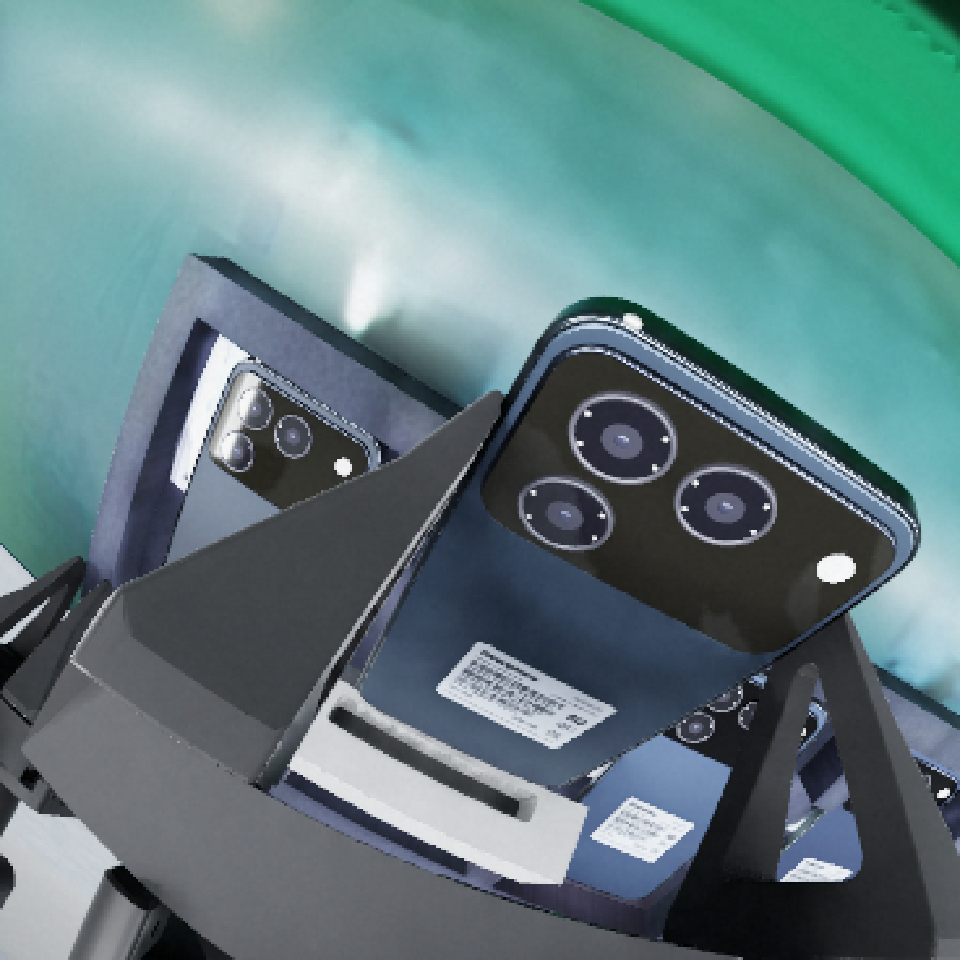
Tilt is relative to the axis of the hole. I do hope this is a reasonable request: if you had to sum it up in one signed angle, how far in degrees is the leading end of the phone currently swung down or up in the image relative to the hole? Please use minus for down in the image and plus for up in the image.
-7°
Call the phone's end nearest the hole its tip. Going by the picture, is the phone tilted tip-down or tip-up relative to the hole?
tip-down
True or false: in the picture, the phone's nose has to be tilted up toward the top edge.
True
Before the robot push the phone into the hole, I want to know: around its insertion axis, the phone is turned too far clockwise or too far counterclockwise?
Too far counterclockwise
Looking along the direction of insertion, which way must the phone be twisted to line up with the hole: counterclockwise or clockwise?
clockwise
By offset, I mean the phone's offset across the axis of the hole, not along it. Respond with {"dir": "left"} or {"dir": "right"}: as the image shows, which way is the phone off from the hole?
{"dir": "right"}
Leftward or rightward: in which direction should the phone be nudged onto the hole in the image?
Leftward
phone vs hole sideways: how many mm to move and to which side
5.5 mm, left
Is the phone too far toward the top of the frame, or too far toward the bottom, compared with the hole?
Too far toward the top
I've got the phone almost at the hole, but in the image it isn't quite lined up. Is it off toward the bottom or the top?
top
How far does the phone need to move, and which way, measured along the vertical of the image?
7.5 mm toward the bottom
